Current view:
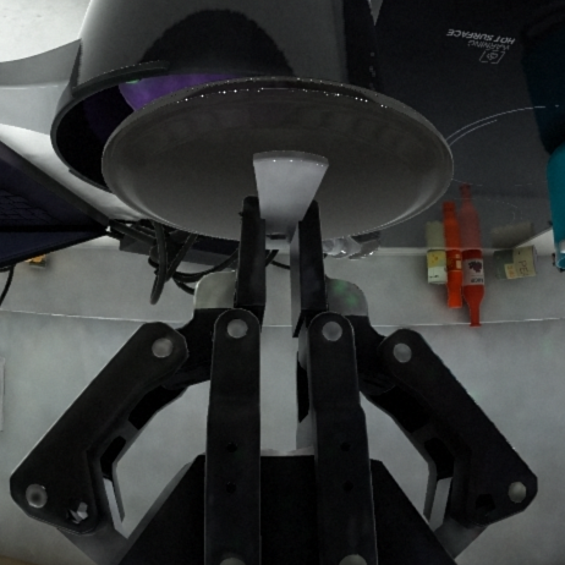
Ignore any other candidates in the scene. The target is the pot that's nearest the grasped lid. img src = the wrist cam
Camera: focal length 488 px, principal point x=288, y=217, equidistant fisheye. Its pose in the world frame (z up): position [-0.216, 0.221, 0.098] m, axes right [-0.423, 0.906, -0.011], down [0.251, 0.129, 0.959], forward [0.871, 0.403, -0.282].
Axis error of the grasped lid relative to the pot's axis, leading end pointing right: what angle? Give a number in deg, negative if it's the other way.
0

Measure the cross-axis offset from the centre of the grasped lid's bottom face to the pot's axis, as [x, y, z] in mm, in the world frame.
[8.8, -17.5, 0.0]

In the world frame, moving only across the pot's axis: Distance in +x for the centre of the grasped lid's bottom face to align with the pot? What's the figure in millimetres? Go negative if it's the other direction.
8.8

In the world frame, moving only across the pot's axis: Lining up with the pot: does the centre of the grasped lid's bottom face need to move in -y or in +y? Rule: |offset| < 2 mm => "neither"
-y

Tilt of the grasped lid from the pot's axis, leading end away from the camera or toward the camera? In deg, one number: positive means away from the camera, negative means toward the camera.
4

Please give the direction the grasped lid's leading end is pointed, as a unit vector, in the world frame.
[0.07, 0.02, -1.00]

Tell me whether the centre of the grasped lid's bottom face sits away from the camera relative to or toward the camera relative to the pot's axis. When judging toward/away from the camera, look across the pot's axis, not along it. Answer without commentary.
Toward

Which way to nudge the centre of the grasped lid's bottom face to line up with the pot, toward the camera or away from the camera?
Away

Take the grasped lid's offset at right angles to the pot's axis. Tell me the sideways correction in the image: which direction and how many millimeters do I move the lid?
Left, 19.4 mm

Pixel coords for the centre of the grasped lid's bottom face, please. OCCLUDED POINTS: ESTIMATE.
x=277, y=176

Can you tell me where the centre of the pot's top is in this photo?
x=219, y=164

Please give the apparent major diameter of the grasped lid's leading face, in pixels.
340

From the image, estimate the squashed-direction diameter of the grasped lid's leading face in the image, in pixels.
156

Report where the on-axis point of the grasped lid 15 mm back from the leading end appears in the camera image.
x=276, y=219

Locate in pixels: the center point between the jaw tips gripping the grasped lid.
x=277, y=214

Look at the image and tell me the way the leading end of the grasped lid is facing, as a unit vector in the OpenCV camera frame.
[0.00, -0.94, 0.35]

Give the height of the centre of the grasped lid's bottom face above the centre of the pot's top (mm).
4.7

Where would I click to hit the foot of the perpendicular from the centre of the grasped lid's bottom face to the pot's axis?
x=218, y=177

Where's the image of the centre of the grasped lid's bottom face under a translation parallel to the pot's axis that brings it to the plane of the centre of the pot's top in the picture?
x=277, y=163

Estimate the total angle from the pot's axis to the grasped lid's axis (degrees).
4
